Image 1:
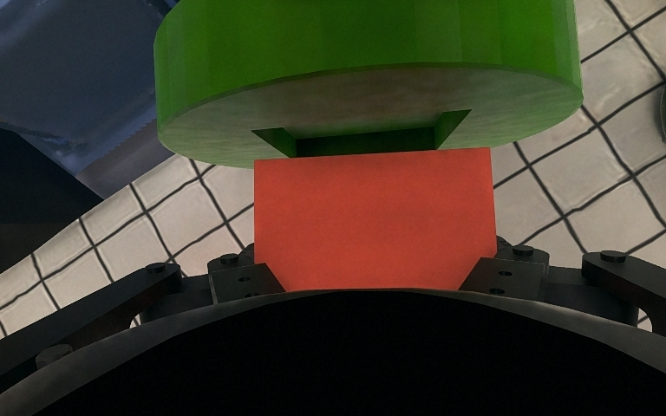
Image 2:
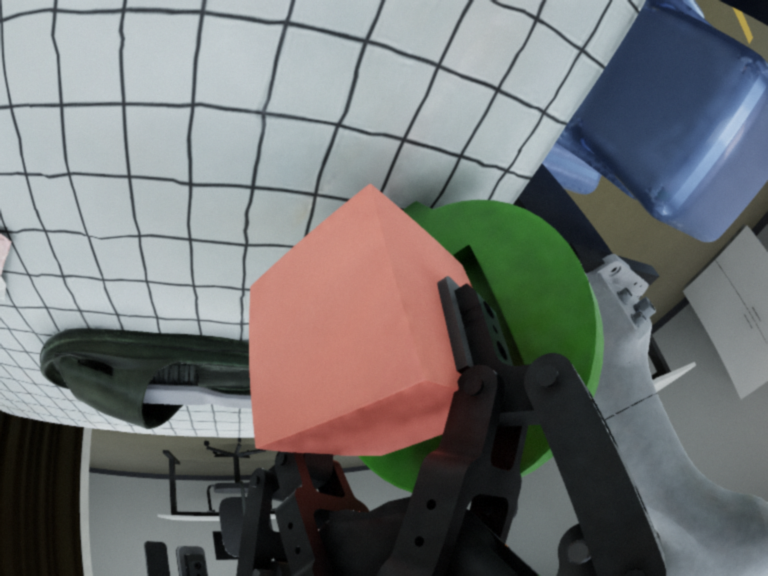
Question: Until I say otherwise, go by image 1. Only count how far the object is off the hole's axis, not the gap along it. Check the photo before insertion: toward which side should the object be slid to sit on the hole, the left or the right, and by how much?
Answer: The left, 2.0 mm
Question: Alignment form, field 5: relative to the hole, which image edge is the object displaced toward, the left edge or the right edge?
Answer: Right edge
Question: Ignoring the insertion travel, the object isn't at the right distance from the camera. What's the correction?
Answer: Move it farther from the camera.
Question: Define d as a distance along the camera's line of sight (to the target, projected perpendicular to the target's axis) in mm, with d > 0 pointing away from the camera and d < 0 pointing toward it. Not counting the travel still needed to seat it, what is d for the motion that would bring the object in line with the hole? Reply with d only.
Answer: 15.8
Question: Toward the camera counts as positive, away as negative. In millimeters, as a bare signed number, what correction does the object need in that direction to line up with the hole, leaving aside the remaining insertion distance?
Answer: -15.8
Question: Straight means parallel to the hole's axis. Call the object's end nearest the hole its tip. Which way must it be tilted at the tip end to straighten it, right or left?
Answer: left
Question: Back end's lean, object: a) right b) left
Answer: b
